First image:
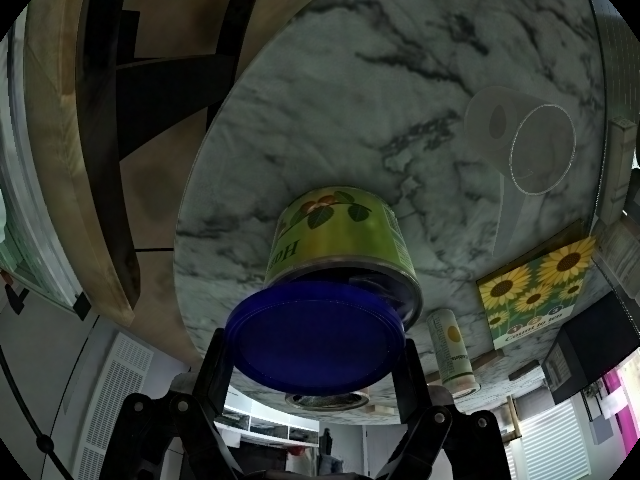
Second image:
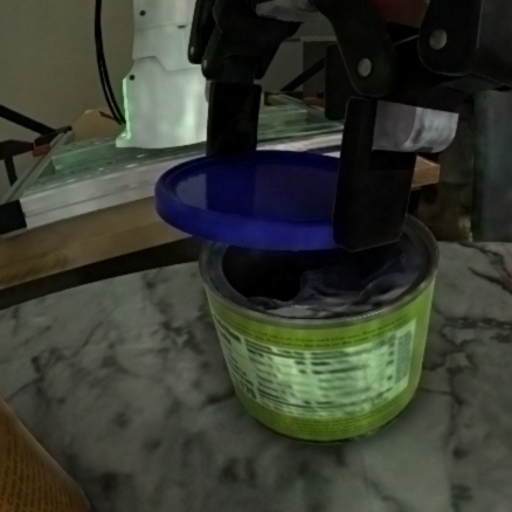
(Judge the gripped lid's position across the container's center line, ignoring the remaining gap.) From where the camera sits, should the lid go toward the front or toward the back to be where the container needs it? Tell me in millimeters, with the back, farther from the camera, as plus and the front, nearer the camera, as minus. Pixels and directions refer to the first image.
-4 mm
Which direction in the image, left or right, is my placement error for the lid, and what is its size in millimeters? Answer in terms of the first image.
Left, 14 mm
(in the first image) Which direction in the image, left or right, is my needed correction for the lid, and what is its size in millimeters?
Right, 14 mm
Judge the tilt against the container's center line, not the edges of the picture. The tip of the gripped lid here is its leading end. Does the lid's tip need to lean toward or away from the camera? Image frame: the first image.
It needs to lean toward the camera.
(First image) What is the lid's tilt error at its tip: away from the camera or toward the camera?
The tip is off by 8° away from the camera.
